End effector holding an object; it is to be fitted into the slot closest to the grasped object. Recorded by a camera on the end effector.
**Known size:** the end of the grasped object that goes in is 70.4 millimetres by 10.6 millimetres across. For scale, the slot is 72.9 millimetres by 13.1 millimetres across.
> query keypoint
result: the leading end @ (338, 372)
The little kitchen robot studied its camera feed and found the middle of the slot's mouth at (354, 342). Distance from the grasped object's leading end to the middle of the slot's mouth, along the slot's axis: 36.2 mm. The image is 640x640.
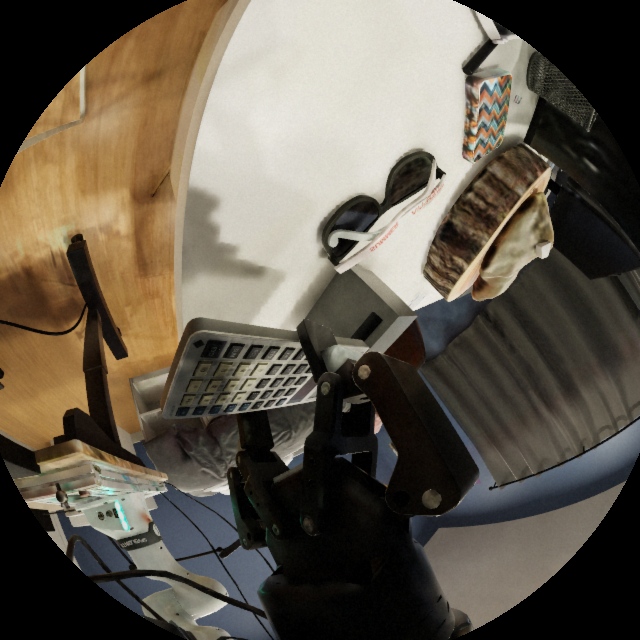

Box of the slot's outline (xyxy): [329, 310, 382, 371]
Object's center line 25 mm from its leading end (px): (319, 373)
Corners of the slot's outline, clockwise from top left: (373, 310), (382, 320), (337, 371), (329, 361)
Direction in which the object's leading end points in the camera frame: [0.62, 0.13, 0.77]
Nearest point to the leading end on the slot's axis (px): (332, 347)

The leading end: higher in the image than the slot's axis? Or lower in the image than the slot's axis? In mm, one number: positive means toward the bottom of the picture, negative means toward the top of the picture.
21

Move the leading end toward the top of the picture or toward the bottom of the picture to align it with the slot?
Up

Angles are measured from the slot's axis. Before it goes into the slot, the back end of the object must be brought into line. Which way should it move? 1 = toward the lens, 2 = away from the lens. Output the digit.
2

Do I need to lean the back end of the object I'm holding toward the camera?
No.

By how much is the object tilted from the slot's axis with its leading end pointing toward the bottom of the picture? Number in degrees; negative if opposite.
8

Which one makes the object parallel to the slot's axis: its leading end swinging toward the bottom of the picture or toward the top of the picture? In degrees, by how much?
8 degrees up
